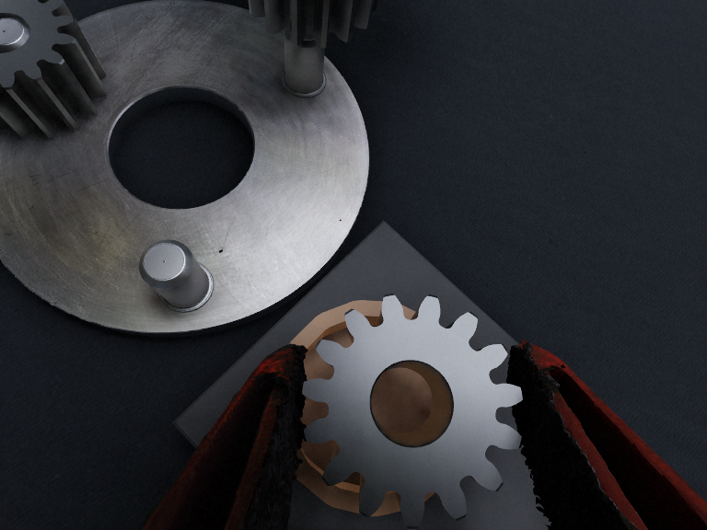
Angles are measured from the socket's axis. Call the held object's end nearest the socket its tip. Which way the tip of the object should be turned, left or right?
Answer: It should be turned to the left.
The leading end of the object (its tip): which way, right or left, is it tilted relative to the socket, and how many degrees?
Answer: Right, 8°
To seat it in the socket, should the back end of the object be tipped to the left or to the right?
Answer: right
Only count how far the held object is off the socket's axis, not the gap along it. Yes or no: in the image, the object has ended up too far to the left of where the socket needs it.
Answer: No
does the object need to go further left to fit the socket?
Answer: yes
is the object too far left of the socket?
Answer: no
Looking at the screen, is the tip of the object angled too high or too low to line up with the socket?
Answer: Too high
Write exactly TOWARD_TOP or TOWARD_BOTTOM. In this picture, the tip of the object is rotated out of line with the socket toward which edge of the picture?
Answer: TOWARD_TOP
